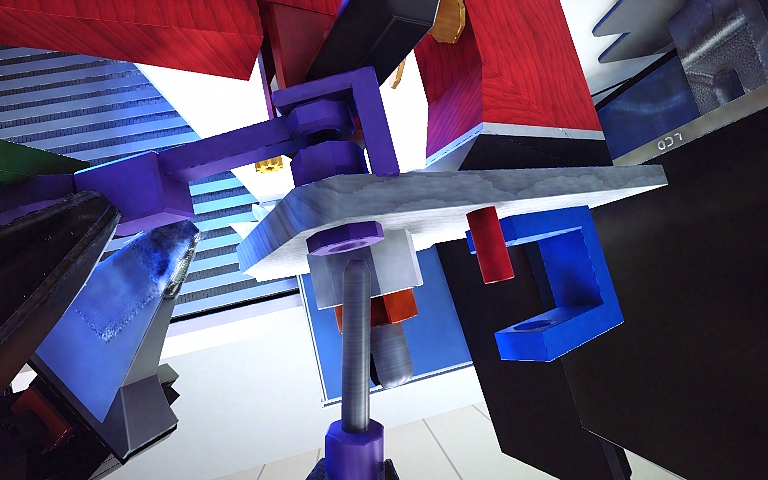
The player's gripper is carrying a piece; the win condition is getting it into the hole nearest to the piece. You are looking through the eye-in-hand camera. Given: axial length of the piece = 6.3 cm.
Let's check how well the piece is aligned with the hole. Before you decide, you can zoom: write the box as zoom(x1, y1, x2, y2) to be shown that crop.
zoom(270, 220, 450, 400)
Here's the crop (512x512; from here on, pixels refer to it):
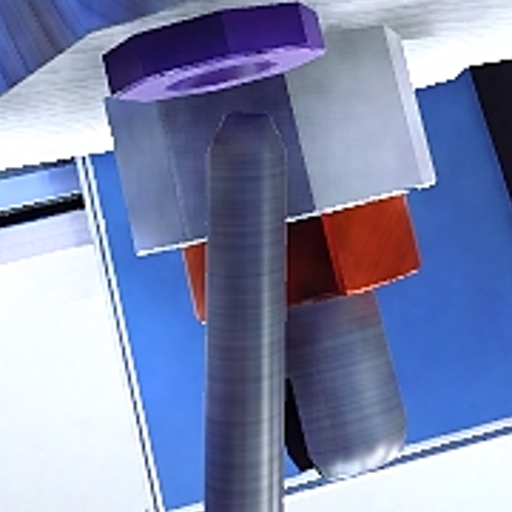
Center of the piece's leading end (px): [247, 111]
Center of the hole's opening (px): [221, 76]
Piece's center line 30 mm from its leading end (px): [244, 456]
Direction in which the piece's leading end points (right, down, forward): [0.01, -1.00, 0.04]
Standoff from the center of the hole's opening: 4 mm
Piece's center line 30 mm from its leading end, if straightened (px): [326, 455]
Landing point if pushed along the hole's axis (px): [238, 72]
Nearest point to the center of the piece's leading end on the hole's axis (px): [230, 115]
